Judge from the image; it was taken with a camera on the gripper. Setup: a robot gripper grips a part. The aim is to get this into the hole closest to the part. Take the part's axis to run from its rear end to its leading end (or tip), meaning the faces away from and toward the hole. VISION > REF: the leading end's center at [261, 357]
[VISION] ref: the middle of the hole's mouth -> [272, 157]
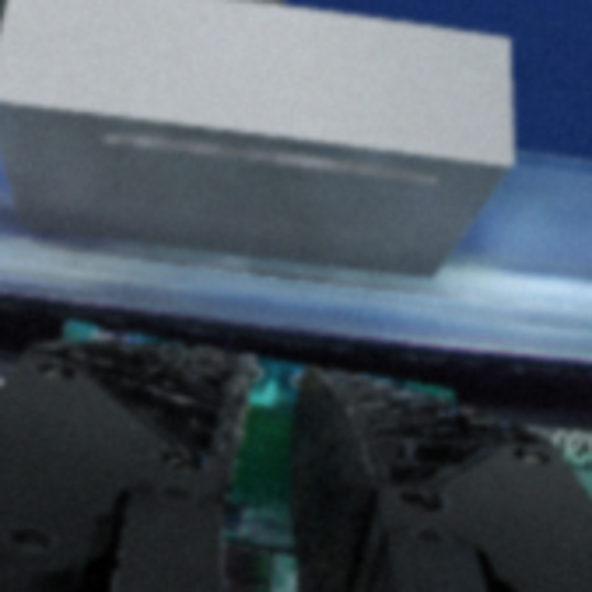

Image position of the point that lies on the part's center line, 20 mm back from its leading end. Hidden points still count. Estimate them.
[241, 473]
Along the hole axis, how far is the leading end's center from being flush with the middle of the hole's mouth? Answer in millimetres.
45 mm
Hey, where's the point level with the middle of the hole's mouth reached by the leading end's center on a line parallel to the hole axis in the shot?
[284, 121]
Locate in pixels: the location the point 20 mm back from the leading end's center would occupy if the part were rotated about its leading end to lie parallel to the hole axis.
[249, 474]
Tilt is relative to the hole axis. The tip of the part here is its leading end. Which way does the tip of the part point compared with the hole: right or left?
Right
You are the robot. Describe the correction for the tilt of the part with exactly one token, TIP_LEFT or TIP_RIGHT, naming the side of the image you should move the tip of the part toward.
TIP_LEFT
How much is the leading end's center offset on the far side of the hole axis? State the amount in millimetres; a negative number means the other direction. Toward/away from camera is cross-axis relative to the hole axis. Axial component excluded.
-15
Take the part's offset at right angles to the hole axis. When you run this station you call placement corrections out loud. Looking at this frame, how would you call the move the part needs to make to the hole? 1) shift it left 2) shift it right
1
